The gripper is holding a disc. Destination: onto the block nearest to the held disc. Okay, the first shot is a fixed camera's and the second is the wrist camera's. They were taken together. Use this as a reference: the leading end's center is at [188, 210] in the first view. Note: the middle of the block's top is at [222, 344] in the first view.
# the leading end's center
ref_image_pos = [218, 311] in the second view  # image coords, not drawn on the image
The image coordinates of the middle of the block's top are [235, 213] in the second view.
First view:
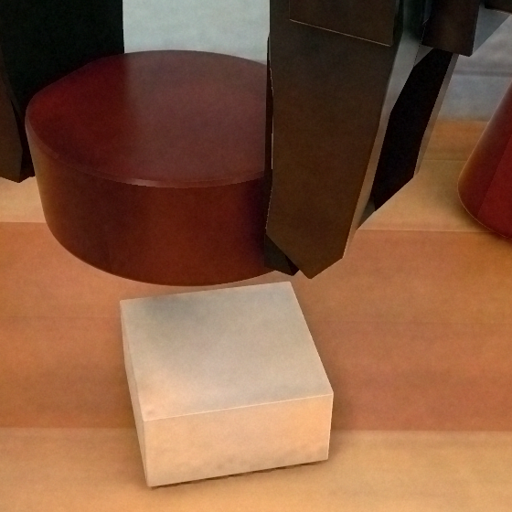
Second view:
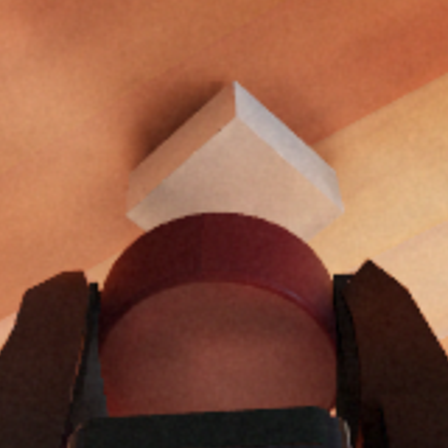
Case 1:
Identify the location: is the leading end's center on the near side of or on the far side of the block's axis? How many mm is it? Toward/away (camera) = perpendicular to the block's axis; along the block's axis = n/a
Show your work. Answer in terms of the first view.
The first view: leading end at [188, 210], block at [222, 344]
The second view: leading end at [218, 311], block at [235, 213]
Let g be the gap along the axis, d the offset away from the first view's camera, and s the offset to the right in the first view
s ≈ -4.7 mm
In the first view it looks 19.3 mm out along the axis: 0.76 g + 0.65 d + 0.01 s = 19.3
In the second view it looks 16.4 mm out along the axis: 0.55 g - 0.71 d - 0.45 s = 16.4
Solving: g = 25.7 mm, d = -0.2 mm
Answer: 0.2 mm to the near side

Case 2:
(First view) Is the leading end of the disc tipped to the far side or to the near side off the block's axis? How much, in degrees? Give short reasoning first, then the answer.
If it were straight, the disc would be seen about 57° from end-on
It's seen about 59° from end-on
Its rear end leans 59 - 57 = 2° to the far side, so its leading end points to the near side
Answer: 2 degrees to the near side

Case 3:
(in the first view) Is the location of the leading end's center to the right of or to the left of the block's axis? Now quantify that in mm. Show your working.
Leading end at [188, 210], block at [222, 344]
Gap along the axis ≈ 25.7 mm
Pushed straight on, it lands at [192, 346]
Its miss has a component of 29.5 px left
Scale that way ≈ 6.29 px/mm
Offset = 29.5 / 6.29 = 4.7 mm
Answer: 4.7 mm left

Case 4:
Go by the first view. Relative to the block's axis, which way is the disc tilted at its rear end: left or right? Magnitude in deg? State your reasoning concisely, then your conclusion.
Leading end at [188, 210]
10 mm back along its center line: [187, 147]
If it were straight, that would be at [186, 148]
The difference has a component of 1.0 px right
At about 7.33 px/mm, that's 1.0 / 7.33 = 0.1 mm
Its rear end leans asin(0.1 / 10) = 1° that way, so its leading end points left
Answer: 1 degree right

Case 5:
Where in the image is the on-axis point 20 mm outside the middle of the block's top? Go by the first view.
[221, 241]

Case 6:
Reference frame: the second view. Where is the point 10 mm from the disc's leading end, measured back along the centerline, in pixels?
[218, 348]

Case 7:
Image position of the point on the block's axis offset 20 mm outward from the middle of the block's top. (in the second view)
[239, 277]

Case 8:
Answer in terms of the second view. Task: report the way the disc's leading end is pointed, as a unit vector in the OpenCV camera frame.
[0.00, -0.64, 0.77]

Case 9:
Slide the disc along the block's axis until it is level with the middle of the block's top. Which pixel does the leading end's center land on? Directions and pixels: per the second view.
[215, 226]

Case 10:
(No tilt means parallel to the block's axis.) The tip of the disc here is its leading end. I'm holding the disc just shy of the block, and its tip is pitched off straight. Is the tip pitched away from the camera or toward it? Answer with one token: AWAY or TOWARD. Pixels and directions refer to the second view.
AWAY

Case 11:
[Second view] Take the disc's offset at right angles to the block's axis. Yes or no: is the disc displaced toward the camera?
No

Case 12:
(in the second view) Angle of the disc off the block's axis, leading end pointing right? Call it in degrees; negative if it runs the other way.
1
